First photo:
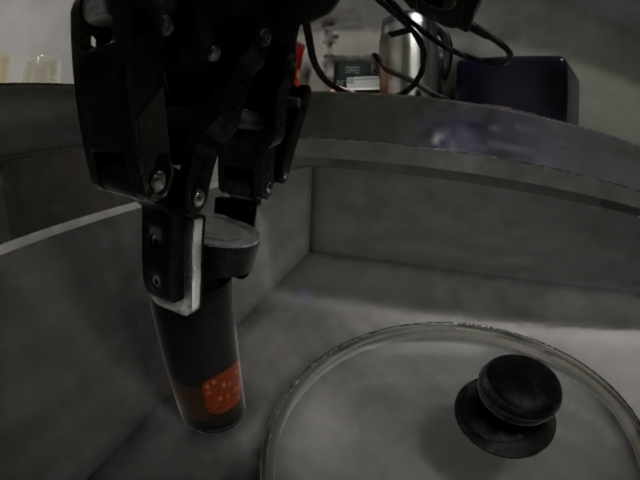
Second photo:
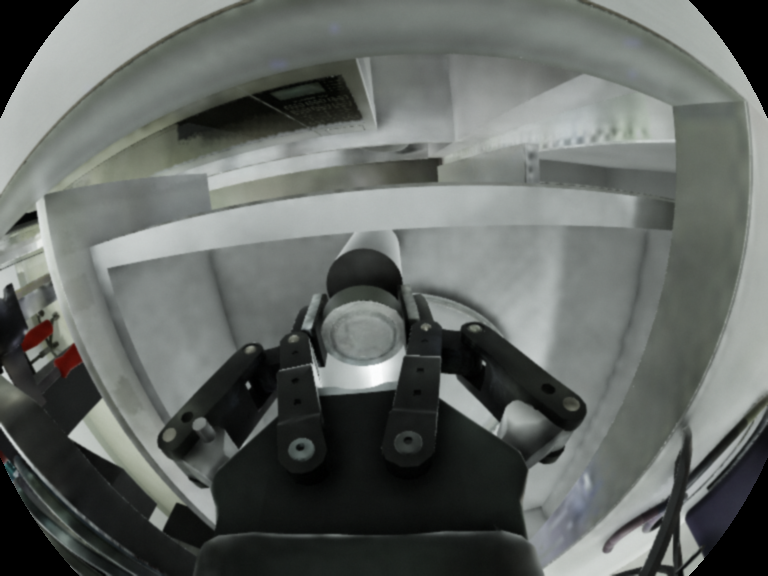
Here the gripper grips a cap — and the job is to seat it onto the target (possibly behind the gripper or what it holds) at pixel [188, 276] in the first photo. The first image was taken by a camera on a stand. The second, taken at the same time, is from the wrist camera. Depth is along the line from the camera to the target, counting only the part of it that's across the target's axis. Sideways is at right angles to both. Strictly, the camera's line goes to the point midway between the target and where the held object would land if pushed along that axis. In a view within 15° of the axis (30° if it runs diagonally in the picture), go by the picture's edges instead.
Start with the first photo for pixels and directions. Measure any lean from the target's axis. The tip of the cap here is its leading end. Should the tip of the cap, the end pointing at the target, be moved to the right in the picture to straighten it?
Yes
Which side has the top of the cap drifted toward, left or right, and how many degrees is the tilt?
Right, 13°
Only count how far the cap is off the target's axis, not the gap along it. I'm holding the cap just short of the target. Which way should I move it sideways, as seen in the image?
Left.
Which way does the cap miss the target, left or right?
right
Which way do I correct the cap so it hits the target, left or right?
left
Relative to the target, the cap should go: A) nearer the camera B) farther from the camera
B
